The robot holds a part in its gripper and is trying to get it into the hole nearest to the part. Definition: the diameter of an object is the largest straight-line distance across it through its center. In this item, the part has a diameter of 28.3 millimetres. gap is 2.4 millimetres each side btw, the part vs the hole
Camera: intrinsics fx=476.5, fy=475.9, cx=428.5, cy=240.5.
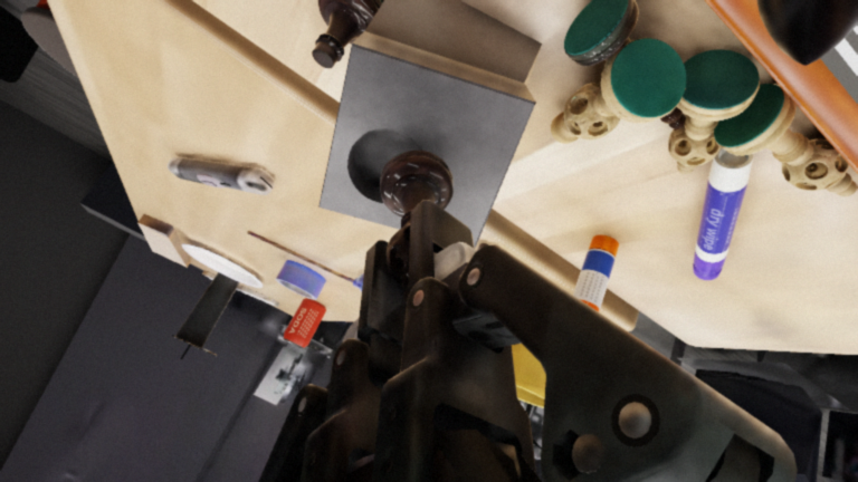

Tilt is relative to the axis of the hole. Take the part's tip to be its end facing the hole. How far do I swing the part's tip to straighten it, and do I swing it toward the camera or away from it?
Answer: 9.0°, away from the camera

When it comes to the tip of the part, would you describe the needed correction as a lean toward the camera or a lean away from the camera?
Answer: Away

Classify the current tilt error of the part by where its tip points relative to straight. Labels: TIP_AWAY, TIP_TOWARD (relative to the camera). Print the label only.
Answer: TIP_TOWARD

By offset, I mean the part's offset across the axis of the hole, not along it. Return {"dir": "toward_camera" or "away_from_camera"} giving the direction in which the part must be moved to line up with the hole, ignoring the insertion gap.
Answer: {"dir": "away_from_camera"}

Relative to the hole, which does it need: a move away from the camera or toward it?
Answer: away

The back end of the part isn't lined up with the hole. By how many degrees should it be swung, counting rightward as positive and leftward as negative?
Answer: -5.8°

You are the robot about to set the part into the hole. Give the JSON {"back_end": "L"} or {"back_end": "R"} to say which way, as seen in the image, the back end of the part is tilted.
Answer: {"back_end": "R"}

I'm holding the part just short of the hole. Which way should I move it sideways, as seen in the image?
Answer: Left.

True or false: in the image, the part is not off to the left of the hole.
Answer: True

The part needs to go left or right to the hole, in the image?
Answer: Left
